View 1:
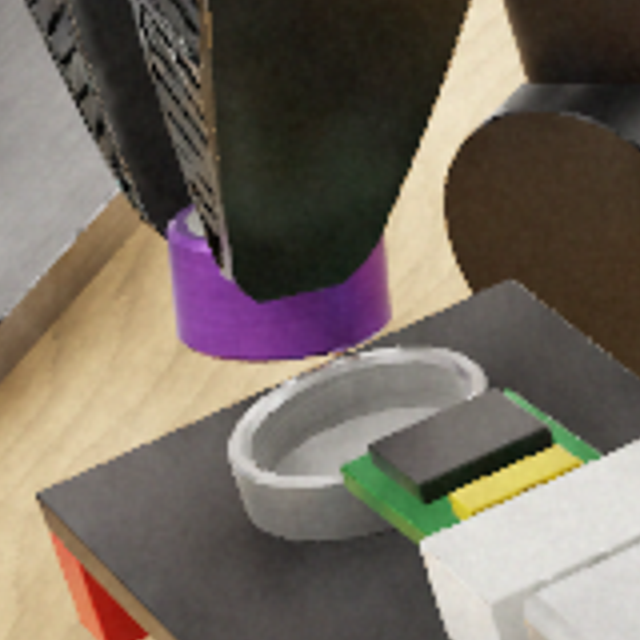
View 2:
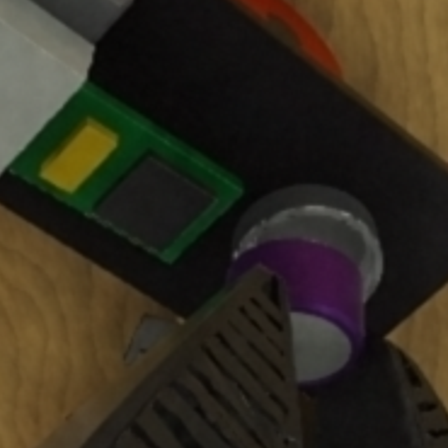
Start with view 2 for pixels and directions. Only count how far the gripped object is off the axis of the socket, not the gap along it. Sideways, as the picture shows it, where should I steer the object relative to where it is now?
Further right
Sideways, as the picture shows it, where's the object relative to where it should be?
Too far left
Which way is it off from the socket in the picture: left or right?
Left
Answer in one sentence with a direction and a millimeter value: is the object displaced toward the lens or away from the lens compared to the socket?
It is displaced 11.4 mm toward the lens.
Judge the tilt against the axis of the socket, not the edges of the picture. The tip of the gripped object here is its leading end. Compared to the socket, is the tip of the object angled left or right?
Right.
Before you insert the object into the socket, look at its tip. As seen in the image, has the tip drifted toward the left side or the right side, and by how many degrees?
The right side, 8 degrees
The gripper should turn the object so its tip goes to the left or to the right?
So the tip goes to the left.
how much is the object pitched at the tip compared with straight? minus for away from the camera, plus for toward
+11°
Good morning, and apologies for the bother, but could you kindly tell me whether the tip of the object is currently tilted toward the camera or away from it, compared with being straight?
Toward
